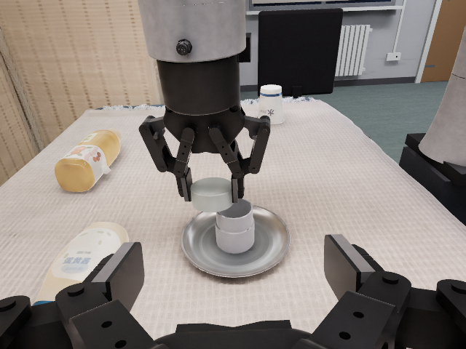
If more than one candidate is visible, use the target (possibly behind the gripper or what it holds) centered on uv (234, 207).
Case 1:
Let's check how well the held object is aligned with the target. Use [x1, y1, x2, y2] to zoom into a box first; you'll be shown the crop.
[140, 130, 290, 280]
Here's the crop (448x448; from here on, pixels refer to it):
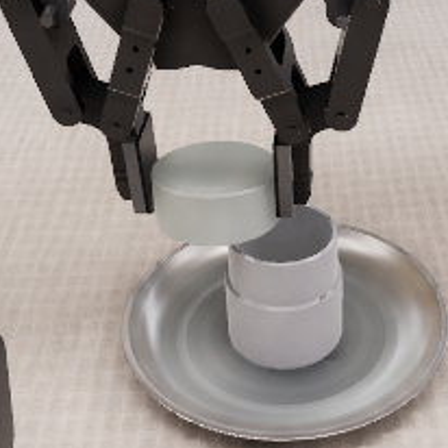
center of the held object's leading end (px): (218, 214)
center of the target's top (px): (282, 231)
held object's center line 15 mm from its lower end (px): (216, 182)
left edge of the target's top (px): (226, 234)
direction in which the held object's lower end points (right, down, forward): [0.02, 0.92, 0.40]
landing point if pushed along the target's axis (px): (218, 222)
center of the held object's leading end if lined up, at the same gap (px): (281, 223)
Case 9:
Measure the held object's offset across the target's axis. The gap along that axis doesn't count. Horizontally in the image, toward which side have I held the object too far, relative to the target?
The left.
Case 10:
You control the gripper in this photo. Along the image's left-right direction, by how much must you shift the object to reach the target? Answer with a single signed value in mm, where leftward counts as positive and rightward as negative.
-25.6 mm
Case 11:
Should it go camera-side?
Yes.
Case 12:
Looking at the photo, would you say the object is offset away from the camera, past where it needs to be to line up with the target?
Yes
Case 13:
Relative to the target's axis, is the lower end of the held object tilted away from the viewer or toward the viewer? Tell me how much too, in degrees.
6 degrees toward
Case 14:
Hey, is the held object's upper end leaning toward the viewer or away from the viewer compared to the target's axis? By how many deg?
6 degrees away
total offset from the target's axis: 27.0 mm
